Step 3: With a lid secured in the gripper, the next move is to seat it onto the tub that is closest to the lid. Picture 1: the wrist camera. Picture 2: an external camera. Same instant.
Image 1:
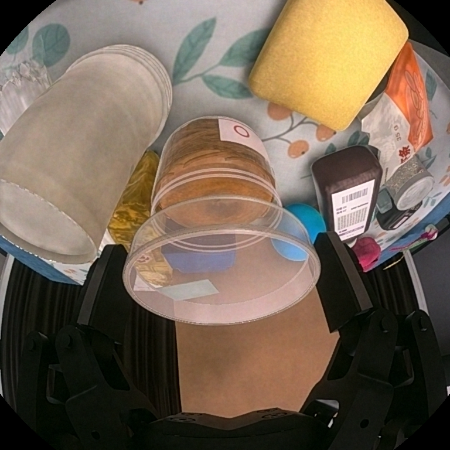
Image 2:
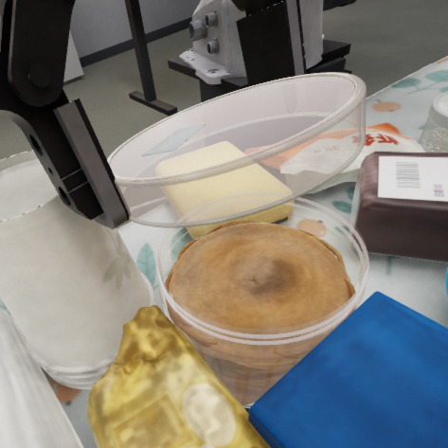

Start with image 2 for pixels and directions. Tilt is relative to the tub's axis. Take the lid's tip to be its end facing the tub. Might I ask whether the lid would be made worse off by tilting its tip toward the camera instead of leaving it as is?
Yes

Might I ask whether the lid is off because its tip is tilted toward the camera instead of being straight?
Yes

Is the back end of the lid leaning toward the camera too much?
No

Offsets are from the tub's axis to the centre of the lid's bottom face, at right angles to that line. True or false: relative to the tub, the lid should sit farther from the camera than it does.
False

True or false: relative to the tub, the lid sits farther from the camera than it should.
True

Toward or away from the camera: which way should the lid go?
Toward the camera

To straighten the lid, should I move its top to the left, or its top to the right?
Top to the right

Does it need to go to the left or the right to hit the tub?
right

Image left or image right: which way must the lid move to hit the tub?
Image right
